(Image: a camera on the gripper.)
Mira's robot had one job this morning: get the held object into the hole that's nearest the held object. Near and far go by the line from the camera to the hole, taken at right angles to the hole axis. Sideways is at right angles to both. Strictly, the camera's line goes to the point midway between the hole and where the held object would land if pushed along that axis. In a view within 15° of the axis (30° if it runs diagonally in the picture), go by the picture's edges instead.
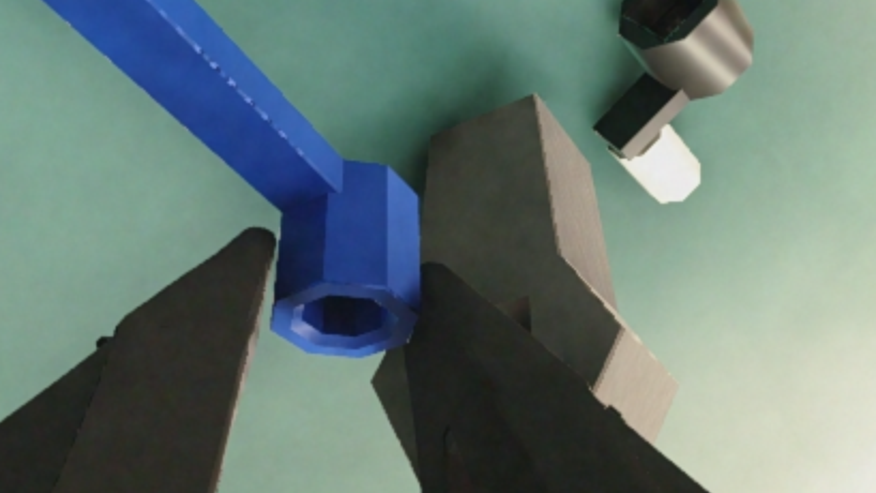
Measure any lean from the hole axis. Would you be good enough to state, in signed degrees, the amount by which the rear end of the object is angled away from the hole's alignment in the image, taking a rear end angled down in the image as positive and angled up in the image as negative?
-3°

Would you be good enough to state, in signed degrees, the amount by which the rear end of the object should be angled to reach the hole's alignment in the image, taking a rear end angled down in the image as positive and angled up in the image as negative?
+3°

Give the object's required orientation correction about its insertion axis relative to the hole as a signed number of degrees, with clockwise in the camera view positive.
5°

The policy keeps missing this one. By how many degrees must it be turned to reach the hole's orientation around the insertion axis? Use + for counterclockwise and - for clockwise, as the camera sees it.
-5°

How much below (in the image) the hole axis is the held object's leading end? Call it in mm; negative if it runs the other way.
0.3

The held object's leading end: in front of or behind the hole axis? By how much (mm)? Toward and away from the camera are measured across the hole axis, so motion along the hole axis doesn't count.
in front, 5.3 mm
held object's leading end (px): (384,290)
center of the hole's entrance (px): (483,357)
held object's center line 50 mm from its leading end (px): (87,54)
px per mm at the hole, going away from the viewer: 4.7
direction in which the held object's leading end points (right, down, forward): [0.58, 0.46, 0.68]
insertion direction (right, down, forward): [0.60, 0.41, 0.69]
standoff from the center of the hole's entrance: 35.0 mm
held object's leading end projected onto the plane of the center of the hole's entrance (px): (503,373)
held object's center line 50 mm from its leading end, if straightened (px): (75,74)
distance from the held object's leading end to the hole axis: 5.4 mm
